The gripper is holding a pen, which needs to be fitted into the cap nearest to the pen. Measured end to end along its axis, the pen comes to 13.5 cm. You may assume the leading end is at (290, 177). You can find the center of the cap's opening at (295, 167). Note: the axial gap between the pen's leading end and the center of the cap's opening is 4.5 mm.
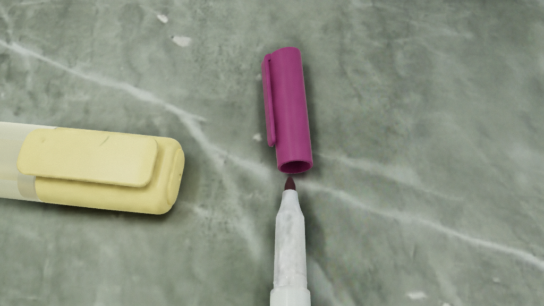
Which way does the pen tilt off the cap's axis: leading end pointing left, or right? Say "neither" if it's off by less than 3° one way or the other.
Right
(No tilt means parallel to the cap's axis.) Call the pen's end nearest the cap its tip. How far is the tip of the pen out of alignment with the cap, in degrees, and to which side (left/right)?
4 degrees, right
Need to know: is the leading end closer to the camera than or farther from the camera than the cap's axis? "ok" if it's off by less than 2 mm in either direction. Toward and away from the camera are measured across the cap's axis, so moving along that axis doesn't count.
Closer
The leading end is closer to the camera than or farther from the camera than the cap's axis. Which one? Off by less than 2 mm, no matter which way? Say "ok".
Closer
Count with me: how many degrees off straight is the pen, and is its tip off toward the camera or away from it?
14 degrees, away from the camera.
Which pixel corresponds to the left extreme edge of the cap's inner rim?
(280, 168)
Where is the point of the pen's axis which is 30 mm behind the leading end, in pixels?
(290, 273)
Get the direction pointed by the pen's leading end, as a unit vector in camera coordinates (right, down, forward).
[0.02, -0.79, 0.61]
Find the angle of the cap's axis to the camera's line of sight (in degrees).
67°
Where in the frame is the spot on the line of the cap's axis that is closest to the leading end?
(296, 180)
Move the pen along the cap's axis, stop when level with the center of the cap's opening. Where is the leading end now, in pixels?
(288, 163)
